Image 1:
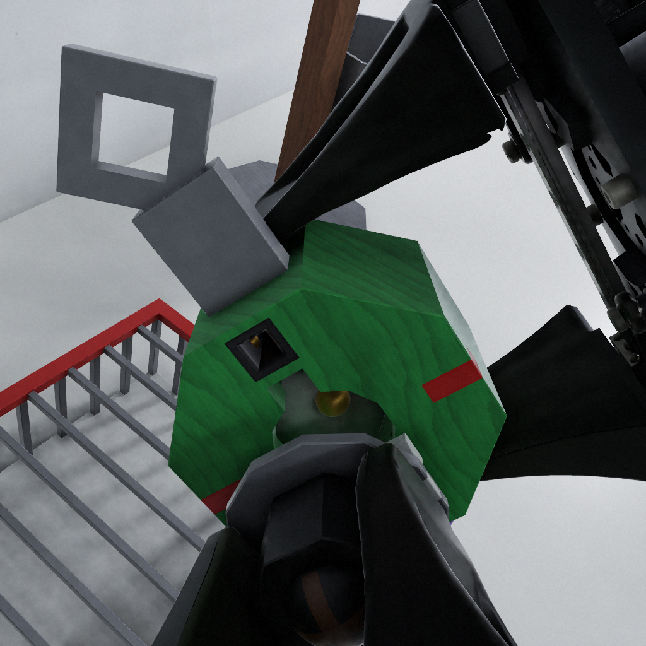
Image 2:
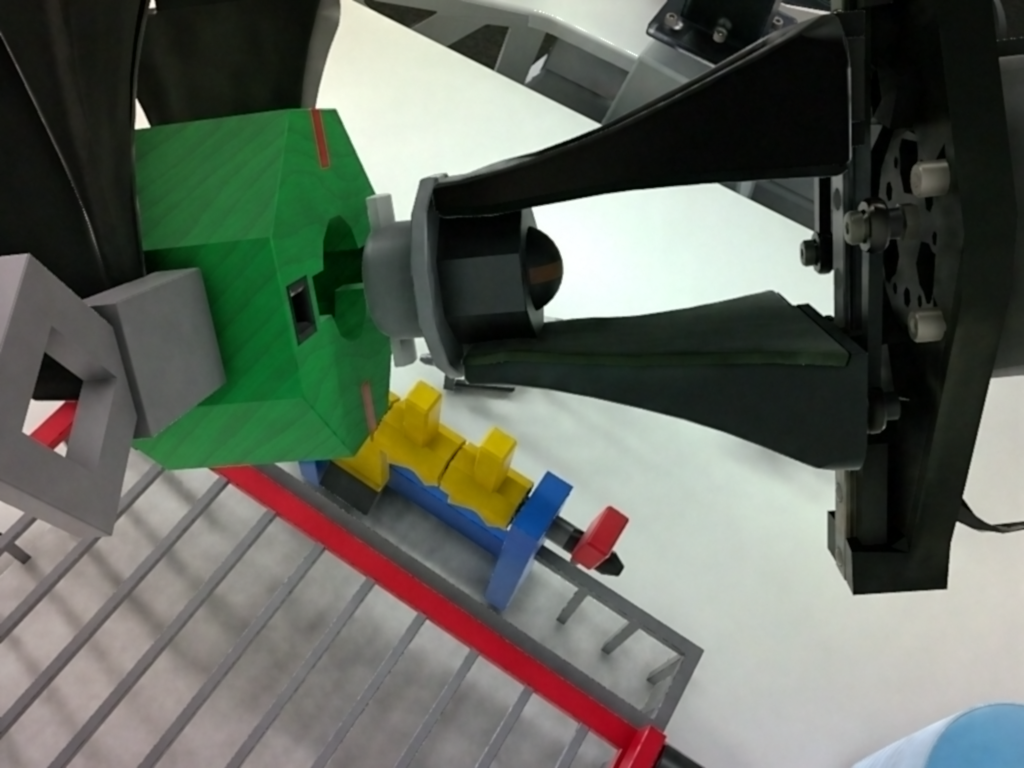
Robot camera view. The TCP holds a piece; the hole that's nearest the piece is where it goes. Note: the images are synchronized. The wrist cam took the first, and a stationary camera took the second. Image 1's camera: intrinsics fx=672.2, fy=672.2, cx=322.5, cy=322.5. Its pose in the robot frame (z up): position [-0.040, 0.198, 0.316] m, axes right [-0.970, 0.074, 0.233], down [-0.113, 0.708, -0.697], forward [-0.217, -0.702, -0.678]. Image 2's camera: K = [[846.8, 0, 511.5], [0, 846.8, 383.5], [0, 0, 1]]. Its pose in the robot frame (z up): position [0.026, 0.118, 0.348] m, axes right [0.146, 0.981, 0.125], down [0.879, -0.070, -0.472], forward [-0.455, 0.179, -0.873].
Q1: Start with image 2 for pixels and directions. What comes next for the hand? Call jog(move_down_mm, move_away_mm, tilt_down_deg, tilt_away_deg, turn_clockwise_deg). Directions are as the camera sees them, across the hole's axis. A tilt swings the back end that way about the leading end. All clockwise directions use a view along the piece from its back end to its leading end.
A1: jog(-1.4, -5.0, 0, 4, 0)

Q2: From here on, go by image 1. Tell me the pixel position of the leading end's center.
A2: (337, 479)

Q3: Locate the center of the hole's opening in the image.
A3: (334, 441)

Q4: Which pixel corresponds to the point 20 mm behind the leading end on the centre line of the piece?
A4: (337, 550)

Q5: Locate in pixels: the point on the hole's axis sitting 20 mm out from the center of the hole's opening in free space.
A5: (336, 510)

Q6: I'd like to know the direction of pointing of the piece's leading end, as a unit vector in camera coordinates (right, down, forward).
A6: [0.03, -0.42, 0.91]

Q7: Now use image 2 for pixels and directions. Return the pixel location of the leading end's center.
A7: (380, 282)

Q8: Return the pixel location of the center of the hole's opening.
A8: (345, 279)

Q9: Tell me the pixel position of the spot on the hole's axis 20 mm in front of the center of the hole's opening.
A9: (442, 269)

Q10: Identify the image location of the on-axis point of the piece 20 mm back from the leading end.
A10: (474, 273)

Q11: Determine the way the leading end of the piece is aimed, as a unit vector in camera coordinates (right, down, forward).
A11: [-0.98, 0.06, 0.19]

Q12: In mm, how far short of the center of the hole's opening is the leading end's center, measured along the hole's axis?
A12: 5.8 mm

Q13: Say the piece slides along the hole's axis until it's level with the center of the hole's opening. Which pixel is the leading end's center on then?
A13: (353, 285)

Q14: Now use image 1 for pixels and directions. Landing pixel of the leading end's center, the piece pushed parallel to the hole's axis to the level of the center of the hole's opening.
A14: (337, 461)
